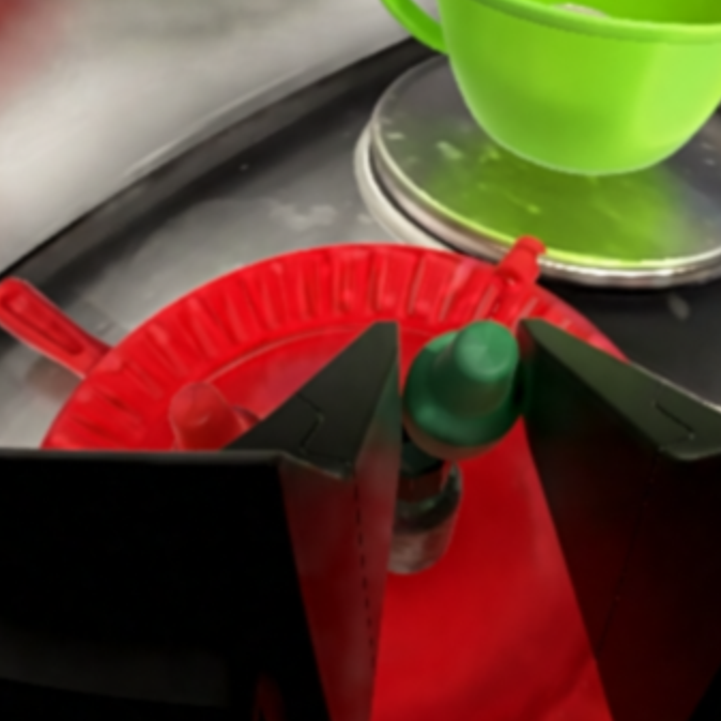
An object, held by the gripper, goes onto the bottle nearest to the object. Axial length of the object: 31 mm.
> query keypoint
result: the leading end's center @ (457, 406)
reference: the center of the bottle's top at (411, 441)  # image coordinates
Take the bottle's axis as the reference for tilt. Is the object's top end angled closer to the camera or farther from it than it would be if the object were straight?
It's angled closer to the camera.

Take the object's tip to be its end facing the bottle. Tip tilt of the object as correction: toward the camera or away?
As correction, the tip should be tilted 17° toward the camera.

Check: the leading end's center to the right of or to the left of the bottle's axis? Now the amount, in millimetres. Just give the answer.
Right, 8.3 mm

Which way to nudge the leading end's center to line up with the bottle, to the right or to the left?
Left

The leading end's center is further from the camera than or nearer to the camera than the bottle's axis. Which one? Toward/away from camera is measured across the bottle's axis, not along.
Further

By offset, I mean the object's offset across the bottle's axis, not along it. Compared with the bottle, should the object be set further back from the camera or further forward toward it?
Further forward

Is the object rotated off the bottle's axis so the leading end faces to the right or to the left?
Left

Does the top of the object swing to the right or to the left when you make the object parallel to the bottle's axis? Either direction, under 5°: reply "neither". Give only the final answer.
neither
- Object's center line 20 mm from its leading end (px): (468, 370)
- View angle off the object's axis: 16°
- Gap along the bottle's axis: 11.1 mm
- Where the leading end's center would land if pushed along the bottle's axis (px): (454, 437)
